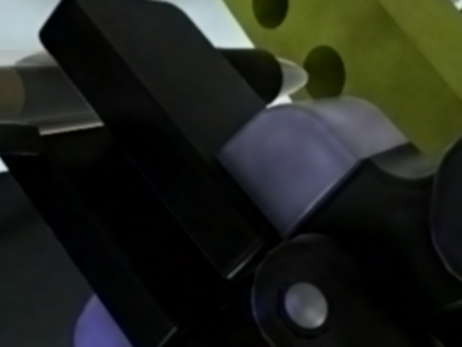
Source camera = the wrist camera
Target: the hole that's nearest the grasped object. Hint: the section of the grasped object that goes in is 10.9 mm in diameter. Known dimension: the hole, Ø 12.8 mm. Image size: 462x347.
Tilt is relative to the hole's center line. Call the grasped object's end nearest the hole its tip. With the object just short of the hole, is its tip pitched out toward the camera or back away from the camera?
Back away from the camera
